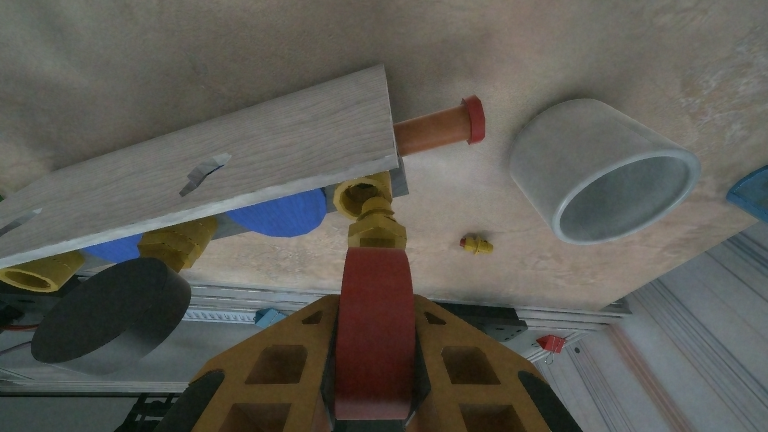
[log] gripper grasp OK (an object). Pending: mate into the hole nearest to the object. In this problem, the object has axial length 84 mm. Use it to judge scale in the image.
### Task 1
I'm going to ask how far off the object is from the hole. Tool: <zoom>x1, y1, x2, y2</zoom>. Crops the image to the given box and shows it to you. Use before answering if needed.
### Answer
<zoom>280, 130, 450, 300</zoom>
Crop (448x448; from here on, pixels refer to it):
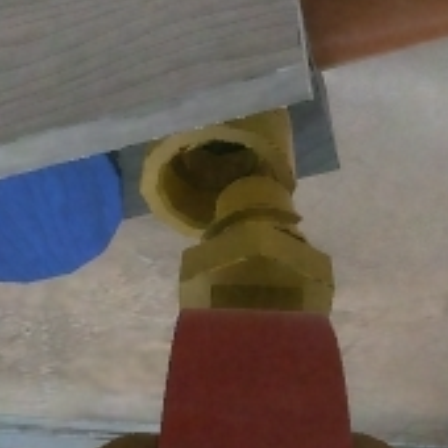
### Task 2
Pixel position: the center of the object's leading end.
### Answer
[255, 202]
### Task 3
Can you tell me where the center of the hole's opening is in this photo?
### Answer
[218, 188]
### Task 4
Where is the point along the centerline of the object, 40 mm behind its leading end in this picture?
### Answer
[254, 373]
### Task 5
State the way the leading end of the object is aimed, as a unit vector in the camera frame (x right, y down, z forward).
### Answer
[-0.02, -0.65, 0.76]
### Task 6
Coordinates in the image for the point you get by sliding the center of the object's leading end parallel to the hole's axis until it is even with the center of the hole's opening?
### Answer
[255, 200]
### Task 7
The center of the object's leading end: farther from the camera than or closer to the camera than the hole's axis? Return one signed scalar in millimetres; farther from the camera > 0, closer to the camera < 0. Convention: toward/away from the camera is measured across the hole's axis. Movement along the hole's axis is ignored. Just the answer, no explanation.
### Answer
2.8
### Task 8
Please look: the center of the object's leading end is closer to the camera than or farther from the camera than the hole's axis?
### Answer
Farther
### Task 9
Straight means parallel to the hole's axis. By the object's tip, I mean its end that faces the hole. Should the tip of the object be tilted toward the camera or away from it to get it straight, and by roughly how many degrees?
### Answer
Toward the camera, 3°
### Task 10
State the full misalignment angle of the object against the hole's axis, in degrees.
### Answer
3°
